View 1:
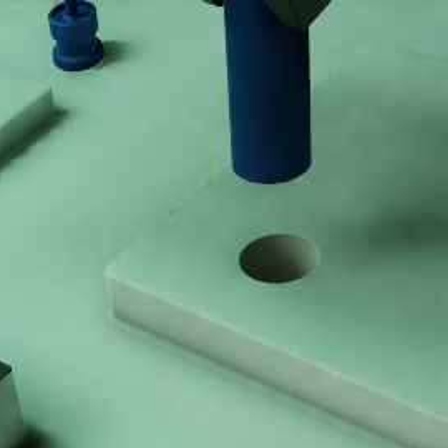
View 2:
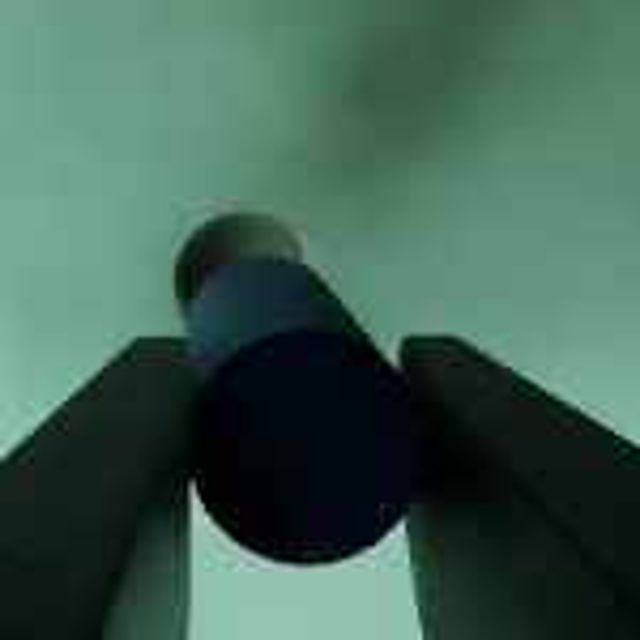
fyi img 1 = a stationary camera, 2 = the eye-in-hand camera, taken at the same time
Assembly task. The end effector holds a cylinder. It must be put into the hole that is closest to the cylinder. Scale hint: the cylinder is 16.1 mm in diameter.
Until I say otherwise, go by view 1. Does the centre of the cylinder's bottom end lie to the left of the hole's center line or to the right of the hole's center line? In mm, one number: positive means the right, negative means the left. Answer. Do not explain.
-0.2
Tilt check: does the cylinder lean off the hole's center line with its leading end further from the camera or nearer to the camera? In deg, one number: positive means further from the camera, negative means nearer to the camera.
-5.2
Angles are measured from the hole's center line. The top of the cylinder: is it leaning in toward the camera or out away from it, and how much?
Out away from the camera, 5.2 degrees
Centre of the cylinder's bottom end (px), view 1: (271, 165)
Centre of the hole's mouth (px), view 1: (278, 257)
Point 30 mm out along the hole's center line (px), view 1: (271, 144)
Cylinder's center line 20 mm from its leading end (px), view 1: (268, 78)
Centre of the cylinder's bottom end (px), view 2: (264, 334)
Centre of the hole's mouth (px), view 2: (246, 281)
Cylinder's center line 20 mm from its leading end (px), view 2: (278, 370)
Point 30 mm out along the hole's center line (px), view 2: (271, 346)
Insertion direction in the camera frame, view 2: [-0.03, -0.11, 0.99]
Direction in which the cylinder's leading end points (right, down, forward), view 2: [0.01, -0.02, 1.00]
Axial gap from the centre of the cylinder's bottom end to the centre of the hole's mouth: 24.8 mm
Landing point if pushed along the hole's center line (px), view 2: (244, 282)
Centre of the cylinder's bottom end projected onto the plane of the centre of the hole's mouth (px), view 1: (277, 257)
